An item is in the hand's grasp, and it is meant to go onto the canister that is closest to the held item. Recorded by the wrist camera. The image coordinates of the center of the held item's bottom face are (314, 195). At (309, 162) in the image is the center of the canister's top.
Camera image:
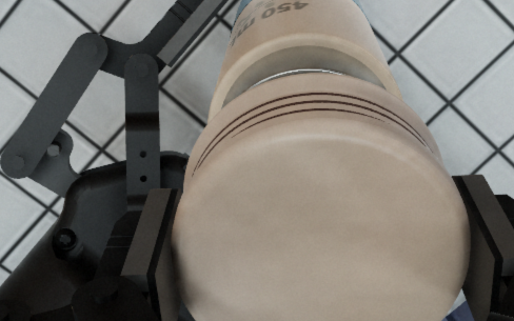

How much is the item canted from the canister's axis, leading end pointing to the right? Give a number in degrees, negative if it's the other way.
-1

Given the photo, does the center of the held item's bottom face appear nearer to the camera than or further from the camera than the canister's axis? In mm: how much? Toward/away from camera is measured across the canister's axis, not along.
nearer, 4.5 mm

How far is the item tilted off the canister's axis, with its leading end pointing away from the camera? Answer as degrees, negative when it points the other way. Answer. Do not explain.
-3
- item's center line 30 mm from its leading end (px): (321, 263)
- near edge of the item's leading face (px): (305, 72)
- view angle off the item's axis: 29°
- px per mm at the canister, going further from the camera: 3.2
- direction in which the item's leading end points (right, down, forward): [-0.02, -0.45, 0.89]
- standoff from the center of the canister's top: 31.8 mm
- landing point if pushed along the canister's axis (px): (310, 147)
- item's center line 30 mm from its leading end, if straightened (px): (319, 256)
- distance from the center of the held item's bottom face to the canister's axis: 4.6 mm
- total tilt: 3°
